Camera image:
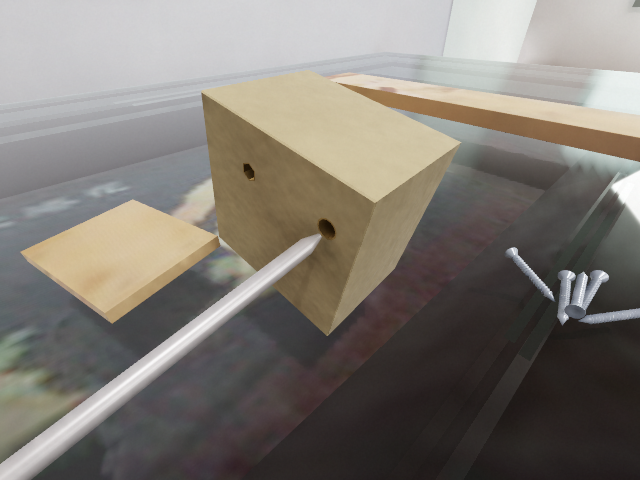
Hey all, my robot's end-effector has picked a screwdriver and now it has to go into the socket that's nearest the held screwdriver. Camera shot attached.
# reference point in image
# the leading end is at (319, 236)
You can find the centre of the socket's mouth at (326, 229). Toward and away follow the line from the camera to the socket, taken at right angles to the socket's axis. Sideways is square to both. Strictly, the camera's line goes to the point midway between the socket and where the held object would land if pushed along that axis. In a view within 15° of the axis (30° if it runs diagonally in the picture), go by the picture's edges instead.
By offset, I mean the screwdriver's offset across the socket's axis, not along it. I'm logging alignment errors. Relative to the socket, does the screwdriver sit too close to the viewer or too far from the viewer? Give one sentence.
It sits too far from the viewer.
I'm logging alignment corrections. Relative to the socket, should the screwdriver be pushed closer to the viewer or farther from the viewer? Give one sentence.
It should be pushed closer to the viewer.
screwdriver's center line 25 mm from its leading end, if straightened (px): (253, 281)
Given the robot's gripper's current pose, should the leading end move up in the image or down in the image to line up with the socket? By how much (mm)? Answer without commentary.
0.5 mm up
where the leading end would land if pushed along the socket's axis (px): (321, 234)
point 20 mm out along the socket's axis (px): (275, 264)
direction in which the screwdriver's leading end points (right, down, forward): [0.66, -0.52, 0.55]
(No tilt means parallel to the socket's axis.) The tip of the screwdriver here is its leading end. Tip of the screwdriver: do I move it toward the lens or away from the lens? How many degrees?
Away from the lens, 3°
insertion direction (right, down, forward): [0.66, -0.46, 0.59]
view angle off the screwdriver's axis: 57°
